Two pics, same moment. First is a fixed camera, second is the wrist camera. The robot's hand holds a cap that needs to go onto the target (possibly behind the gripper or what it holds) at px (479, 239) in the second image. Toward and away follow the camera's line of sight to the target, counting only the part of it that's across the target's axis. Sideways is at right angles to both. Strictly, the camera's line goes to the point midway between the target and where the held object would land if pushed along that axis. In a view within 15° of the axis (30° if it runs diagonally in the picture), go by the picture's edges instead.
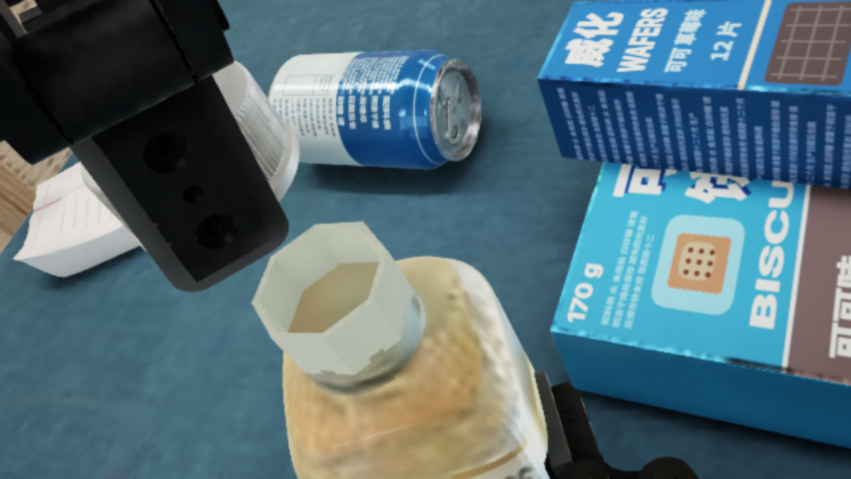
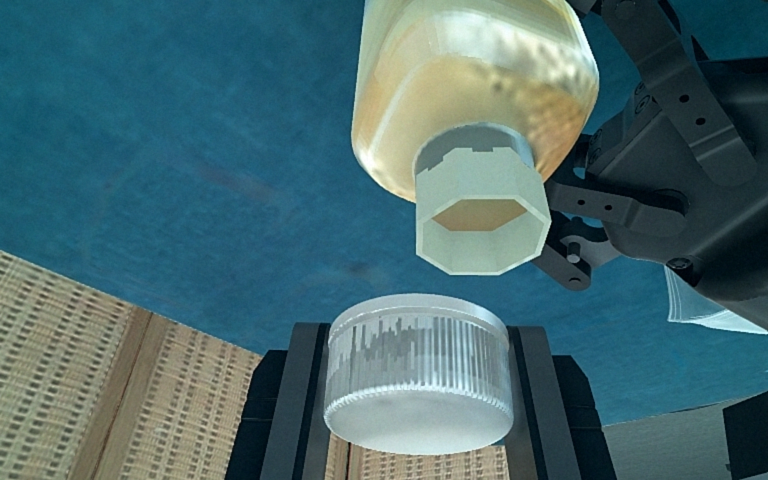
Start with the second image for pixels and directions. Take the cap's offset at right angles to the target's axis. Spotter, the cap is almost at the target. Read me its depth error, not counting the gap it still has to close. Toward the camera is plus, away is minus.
-3.5 mm
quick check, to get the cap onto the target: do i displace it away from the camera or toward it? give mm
toward the camera, 3.5 mm
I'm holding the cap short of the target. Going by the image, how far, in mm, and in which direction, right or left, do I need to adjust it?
14.5 mm, right
